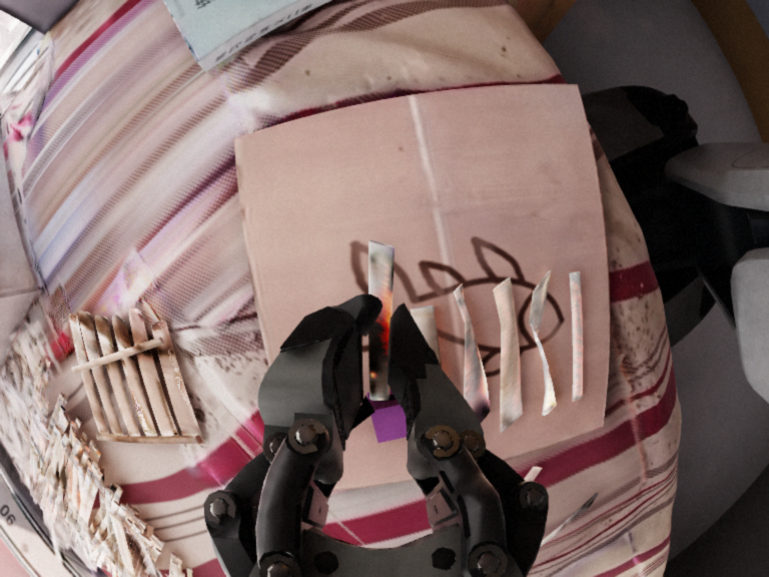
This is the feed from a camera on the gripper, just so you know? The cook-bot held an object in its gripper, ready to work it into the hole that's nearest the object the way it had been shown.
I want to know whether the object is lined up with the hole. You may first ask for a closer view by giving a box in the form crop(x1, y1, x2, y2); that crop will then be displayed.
crop(320, 330, 430, 440)
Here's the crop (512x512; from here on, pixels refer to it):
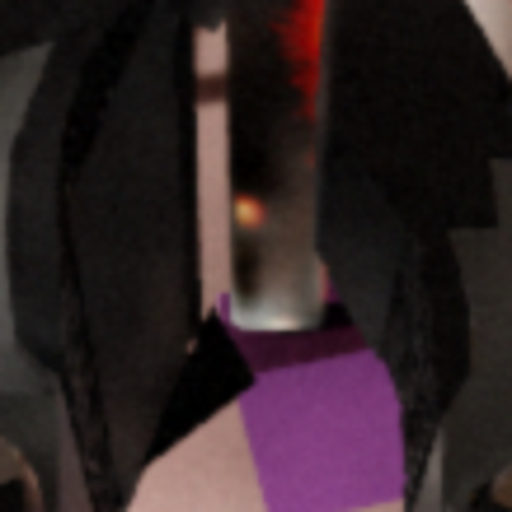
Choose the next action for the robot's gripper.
Swing the object's tail end 9.9 degrees to the left and 4.3 degrees nearer to the camera, pivoting on its leading end. Shift the object 4 mm to the right and 2 mm further from the camera. Then push it straight in.
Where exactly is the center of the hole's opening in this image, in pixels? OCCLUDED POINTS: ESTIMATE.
(323, 317)
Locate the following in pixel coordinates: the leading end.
(278, 323)
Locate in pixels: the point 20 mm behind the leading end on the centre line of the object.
(282, 146)
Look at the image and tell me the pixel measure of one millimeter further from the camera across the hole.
7.6
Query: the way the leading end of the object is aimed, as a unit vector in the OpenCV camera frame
[-0.02, 0.92, 0.38]
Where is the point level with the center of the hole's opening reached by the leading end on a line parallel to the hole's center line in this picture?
(281, 337)
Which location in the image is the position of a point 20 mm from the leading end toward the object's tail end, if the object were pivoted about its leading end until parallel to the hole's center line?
(243, 161)
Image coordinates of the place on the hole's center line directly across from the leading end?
(320, 304)
